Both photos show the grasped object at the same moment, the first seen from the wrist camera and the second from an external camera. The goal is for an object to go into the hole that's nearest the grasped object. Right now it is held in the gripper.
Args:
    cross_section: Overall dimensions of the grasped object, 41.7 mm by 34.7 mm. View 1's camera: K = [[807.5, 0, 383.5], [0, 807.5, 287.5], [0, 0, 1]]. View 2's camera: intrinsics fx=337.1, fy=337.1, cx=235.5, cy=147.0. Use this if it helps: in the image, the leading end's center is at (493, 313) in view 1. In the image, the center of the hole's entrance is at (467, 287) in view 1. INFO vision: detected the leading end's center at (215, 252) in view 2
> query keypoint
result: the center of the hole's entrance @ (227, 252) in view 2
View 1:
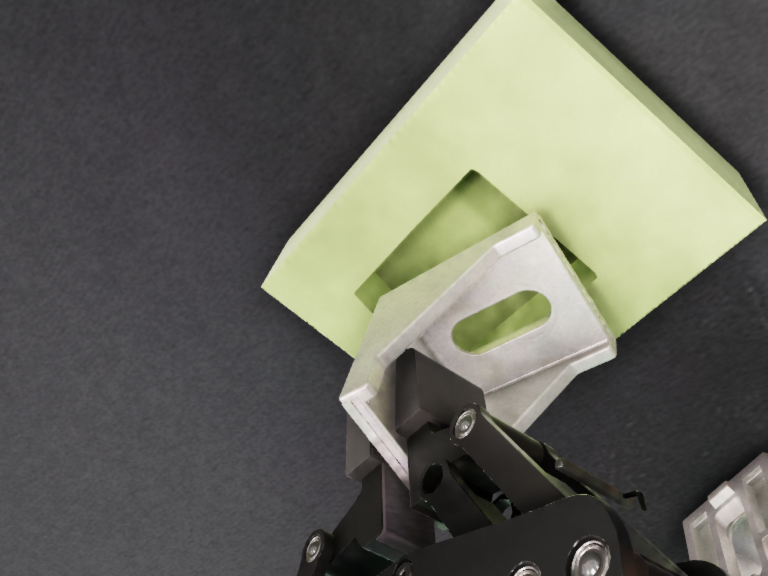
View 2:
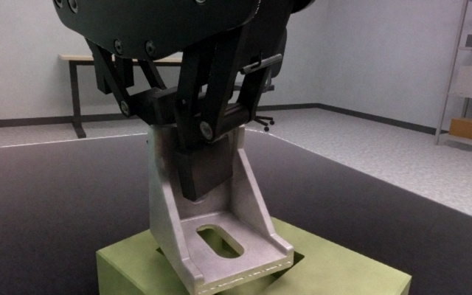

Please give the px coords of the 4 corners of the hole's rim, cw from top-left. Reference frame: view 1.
(472, 167), (599, 275), (464, 390), (345, 298)
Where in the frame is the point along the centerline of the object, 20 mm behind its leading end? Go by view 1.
(488, 363)
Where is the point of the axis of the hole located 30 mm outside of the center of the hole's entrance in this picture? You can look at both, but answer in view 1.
(457, 365)
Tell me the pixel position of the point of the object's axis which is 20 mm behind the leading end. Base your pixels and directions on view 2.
(218, 198)
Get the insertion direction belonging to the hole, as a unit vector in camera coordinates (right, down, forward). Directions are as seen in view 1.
[0.16, -0.49, 0.86]
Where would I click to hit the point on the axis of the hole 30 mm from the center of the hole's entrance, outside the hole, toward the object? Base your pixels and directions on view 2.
(230, 174)
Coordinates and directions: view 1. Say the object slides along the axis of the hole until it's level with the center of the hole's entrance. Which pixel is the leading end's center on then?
(494, 305)
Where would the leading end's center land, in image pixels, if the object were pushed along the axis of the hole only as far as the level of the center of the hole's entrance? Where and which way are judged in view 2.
(214, 261)
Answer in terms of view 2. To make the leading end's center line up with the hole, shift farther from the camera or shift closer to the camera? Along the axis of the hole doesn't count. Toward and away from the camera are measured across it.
Farther
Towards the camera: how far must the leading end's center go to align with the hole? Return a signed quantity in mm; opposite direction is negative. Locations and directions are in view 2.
-5.7
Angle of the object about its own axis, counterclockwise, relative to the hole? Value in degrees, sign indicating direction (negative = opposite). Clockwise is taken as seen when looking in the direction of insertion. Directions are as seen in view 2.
-16.2
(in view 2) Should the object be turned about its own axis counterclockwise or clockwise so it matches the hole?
Counterclockwise
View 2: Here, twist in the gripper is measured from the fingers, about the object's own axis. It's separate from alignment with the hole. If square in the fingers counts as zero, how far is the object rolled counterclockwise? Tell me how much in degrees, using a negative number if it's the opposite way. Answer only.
-16.1
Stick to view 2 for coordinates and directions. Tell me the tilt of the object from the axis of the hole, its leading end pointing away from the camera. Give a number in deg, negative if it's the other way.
-0.7
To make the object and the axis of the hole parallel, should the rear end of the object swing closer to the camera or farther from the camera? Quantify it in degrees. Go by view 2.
0.7° closer
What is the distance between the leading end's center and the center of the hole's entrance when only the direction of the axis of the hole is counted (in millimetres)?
3.4
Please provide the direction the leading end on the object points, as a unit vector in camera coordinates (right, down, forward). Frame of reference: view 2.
[-0.06, 0.96, 0.26]
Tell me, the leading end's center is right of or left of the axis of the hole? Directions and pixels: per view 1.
Right
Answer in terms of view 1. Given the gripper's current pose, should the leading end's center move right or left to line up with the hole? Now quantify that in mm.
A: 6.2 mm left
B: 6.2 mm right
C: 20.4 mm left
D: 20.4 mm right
A
